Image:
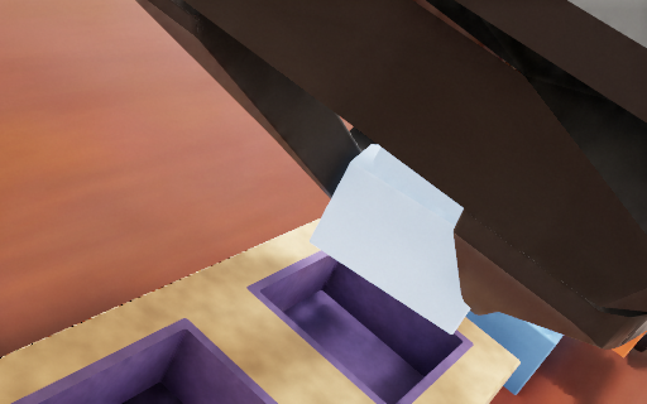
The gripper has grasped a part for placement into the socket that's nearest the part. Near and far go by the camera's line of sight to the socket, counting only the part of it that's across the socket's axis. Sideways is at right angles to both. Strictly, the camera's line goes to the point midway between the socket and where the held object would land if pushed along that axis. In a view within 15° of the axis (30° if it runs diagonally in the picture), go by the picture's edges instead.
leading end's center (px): (403, 255)
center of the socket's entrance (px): (366, 317)
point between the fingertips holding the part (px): (425, 234)
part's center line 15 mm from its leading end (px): (438, 197)
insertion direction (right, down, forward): [-0.41, 0.78, 0.48]
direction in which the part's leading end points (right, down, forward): [-0.41, 0.78, 0.47]
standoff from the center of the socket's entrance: 18 mm
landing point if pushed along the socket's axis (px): (365, 316)
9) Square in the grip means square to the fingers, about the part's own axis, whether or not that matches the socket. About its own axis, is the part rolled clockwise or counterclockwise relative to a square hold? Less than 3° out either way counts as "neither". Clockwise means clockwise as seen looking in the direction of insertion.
counterclockwise
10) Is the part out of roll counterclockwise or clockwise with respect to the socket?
counterclockwise
